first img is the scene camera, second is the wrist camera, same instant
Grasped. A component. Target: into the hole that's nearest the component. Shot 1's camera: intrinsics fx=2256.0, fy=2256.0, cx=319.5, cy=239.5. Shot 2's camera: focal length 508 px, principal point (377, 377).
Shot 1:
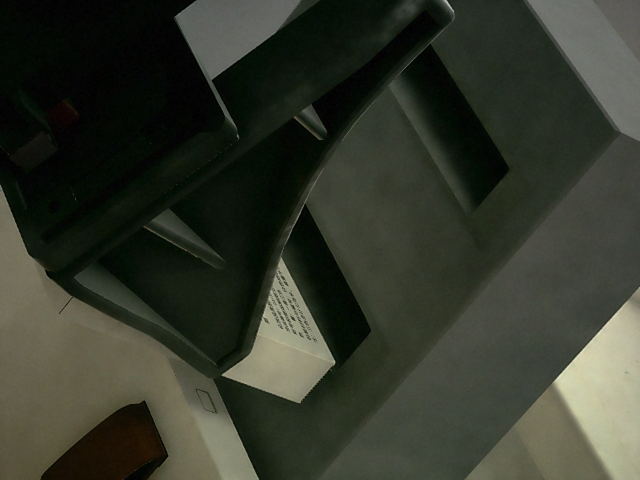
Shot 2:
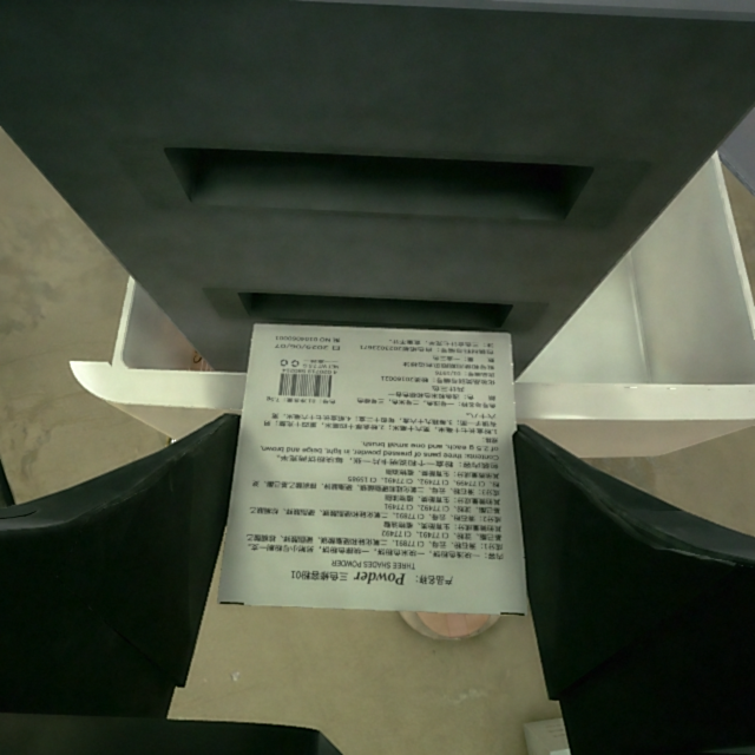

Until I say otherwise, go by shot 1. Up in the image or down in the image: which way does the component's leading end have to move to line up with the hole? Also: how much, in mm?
10.5 mm up
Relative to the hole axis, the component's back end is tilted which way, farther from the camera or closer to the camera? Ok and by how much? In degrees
1 deg closer
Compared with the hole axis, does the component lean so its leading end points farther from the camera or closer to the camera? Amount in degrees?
1 deg farther
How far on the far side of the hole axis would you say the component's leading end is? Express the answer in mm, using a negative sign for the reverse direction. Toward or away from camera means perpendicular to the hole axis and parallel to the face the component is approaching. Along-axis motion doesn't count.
3.2
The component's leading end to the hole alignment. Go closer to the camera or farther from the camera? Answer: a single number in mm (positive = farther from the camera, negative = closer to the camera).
-3.2
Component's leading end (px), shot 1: (267, 282)
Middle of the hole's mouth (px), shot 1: (300, 251)
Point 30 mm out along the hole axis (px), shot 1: (211, 217)
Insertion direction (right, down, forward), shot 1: [0.73, 0.29, 0.62]
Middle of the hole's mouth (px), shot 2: (375, 310)
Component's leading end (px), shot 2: (381, 338)
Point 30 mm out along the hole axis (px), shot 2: (370, 408)
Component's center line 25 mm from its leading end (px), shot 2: (379, 414)
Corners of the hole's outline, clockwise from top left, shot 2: (236, 291), (514, 304), (500, 327), (249, 316)
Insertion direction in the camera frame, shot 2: [0.04, -0.95, 0.32]
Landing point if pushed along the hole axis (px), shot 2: (382, 326)
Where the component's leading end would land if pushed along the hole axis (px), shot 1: (279, 286)
